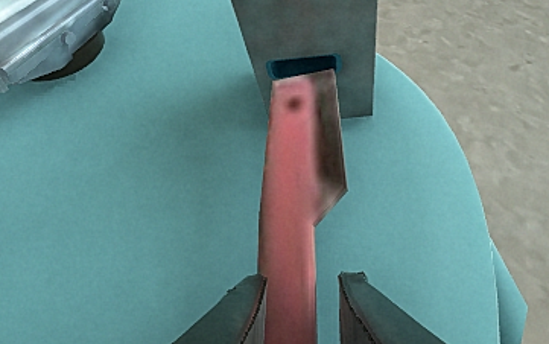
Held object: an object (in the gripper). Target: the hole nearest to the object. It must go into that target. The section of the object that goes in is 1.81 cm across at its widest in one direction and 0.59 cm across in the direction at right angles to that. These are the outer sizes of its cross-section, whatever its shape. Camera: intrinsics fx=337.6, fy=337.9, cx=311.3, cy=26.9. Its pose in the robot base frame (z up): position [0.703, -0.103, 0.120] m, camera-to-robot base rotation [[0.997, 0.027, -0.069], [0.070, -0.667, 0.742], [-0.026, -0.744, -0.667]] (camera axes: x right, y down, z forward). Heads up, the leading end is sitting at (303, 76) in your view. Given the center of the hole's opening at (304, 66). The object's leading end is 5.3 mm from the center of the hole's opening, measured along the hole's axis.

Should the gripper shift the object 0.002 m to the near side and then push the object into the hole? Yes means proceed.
No. That move goes the wrong way. Tilt the object's back end 7 degrees to the near side, pivoting on its leading end. Twist it 6 degrees clockwise, as seen from its back end. Shift the object 0.002 m to the far side. Then slide it straight in.
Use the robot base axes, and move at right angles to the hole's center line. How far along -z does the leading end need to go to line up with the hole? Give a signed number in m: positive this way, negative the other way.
0.002
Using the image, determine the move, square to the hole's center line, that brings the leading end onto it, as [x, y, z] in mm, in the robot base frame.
[0.2, 0.0, -1.7]
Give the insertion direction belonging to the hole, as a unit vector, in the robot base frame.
[-0.12, 0.99, 0.00]
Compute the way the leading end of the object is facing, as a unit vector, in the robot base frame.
[-0.11, 0.99, 0.12]
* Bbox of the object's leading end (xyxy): [272, 67, 335, 84]
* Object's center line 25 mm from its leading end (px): (306, 167)
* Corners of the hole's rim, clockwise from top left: (269, 61), (336, 54), (337, 71), (273, 77)
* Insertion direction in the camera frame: [-0.05, -0.67, 0.74]
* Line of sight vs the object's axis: 57 degrees
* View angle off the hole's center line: 48 degrees
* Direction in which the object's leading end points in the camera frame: [-0.04, -0.75, 0.66]
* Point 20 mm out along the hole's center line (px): (306, 126)
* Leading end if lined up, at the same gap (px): (304, 80)
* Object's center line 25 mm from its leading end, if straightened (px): (307, 162)
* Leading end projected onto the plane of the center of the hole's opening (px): (303, 62)
